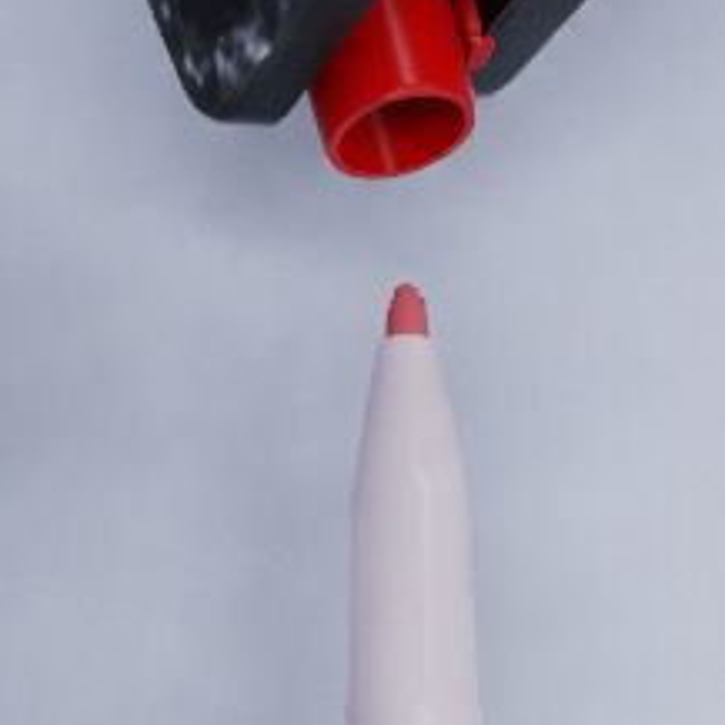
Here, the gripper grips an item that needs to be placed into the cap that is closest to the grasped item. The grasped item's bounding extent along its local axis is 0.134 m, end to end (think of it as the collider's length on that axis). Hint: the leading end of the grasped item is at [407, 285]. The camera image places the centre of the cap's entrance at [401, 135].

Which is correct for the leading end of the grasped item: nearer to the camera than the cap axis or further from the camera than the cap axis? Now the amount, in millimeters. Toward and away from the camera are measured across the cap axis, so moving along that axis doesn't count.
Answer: further, 2.4 mm
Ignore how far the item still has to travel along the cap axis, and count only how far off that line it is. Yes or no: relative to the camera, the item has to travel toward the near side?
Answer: Yes
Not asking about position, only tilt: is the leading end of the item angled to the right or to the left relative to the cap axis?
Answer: right
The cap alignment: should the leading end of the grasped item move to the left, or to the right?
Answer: right
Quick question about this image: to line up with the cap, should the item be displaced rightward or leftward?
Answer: It should be displaced rightward.
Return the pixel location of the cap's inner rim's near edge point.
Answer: [393, 101]
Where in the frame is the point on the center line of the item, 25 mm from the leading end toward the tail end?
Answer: [411, 652]
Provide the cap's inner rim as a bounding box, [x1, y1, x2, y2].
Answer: [337, 95, 465, 173]
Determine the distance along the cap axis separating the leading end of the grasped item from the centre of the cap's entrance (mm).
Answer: 8.6 mm
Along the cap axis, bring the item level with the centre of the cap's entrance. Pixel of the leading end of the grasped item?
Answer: [374, 163]
